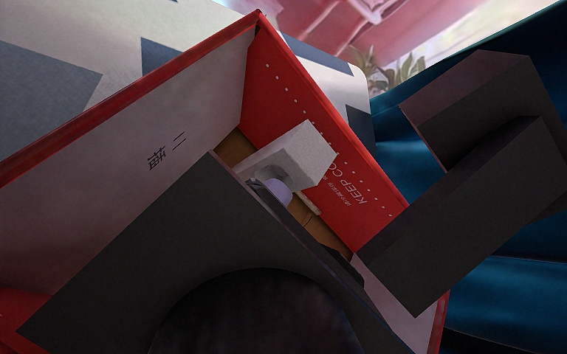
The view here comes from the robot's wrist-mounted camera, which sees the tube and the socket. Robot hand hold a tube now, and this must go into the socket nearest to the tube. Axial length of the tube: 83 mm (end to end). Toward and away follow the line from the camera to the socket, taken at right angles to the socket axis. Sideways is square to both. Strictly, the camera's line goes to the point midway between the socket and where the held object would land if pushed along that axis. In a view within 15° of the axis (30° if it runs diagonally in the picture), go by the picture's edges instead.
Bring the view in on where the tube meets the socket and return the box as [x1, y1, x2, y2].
[230, 120, 330, 220]
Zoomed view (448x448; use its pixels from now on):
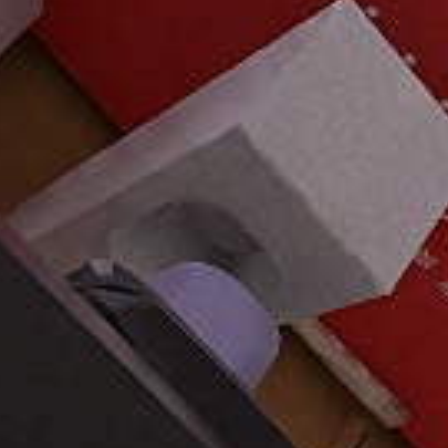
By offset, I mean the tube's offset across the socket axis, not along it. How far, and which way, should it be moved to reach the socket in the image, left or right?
5.8 mm left
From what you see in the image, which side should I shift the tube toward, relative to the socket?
The left
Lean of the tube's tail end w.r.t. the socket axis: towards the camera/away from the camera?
towards
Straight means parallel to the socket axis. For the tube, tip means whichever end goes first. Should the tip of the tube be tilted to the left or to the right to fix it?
The tip should be tilted to the right.
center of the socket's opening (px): (190, 263)
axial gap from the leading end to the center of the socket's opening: 10.6 mm
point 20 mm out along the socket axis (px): (120, 350)
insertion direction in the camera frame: [0.52, -0.67, 0.53]
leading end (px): (187, 325)
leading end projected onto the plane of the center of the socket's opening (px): (222, 279)
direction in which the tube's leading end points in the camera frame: [0.46, -0.66, 0.60]
